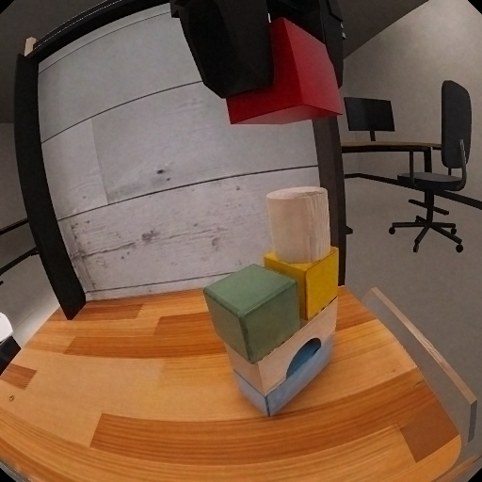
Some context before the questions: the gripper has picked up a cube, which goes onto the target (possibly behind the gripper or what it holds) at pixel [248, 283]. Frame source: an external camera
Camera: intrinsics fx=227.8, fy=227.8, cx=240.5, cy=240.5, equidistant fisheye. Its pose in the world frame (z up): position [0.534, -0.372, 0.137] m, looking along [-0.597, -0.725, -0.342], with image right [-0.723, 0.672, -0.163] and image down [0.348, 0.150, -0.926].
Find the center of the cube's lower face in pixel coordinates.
(290, 117)
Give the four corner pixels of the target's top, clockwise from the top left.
(201, 287), (253, 261), (298, 278), (240, 315)
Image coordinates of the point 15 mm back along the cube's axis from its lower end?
(282, 78)
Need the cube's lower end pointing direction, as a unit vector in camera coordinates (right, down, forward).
[0.17, 0.92, 0.35]
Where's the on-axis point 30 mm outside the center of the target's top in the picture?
(236, 213)
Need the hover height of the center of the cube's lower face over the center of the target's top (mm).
61.7
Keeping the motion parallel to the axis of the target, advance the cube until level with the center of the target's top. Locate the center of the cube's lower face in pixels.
(306, 275)
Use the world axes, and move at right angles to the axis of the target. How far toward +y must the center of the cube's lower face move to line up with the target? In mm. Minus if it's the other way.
-17.4
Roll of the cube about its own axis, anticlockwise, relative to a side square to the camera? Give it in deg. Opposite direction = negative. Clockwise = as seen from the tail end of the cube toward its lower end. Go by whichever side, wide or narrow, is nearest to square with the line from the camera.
-31
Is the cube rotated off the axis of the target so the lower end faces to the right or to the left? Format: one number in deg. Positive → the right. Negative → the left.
0
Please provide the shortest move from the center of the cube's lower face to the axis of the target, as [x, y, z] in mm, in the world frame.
[16.9, -17.4, 0.0]
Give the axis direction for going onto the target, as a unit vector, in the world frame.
[0.00, 0.00, -1.00]
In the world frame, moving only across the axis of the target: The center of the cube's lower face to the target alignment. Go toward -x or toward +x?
+x
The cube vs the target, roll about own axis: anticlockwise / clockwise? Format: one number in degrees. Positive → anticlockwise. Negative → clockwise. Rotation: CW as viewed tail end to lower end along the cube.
8
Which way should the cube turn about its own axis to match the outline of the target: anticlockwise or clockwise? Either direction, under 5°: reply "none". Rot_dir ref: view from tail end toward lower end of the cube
Clockwise
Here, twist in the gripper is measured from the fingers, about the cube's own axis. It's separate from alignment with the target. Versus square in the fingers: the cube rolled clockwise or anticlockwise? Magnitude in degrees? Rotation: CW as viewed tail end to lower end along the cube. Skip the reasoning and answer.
8° anticlockwise
